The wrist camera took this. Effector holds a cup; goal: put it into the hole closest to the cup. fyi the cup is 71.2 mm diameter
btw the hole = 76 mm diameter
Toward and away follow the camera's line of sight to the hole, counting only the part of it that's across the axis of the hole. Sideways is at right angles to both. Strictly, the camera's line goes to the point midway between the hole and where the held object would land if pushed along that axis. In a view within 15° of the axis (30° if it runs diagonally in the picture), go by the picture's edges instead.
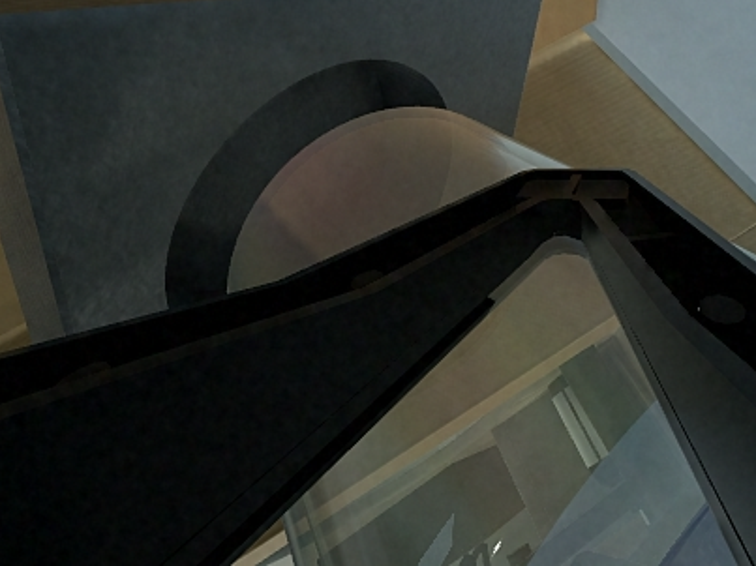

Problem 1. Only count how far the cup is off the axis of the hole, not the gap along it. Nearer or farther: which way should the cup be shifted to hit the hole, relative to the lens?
Nearer

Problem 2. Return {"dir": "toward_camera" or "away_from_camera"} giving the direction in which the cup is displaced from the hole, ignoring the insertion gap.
{"dir": "away_from_camera"}

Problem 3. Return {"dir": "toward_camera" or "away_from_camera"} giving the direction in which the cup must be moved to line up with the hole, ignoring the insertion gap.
{"dir": "toward_camera"}

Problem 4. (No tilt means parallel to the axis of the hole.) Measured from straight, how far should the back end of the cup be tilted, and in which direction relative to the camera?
25°, away from the camera

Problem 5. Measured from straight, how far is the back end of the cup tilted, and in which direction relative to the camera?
25°, toward the camera
